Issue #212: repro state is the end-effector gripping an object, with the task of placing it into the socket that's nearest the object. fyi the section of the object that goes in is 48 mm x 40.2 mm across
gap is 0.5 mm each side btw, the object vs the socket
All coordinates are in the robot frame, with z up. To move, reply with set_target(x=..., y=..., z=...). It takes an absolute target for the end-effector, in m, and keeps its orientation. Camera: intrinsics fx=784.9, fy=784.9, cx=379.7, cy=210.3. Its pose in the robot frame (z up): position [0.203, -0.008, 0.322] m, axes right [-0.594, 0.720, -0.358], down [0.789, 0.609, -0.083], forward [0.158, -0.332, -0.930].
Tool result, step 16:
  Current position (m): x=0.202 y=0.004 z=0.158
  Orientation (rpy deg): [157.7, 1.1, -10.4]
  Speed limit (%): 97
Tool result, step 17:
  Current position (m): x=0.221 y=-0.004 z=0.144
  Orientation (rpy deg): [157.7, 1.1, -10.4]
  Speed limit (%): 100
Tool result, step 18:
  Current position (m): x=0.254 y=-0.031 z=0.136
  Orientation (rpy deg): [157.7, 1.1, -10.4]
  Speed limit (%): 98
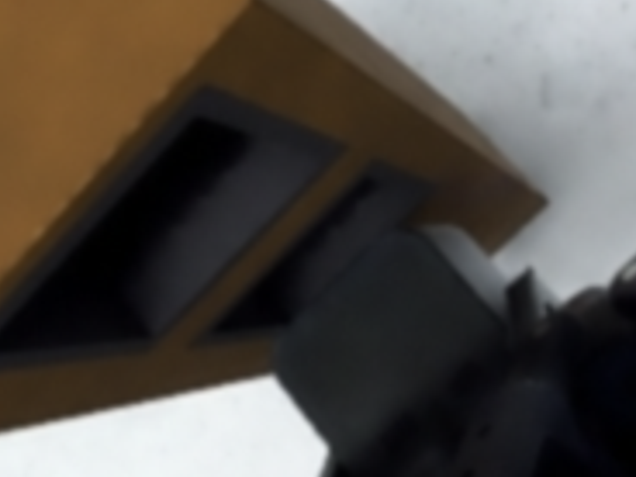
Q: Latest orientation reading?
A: [157.7, 1.1, -10.4]
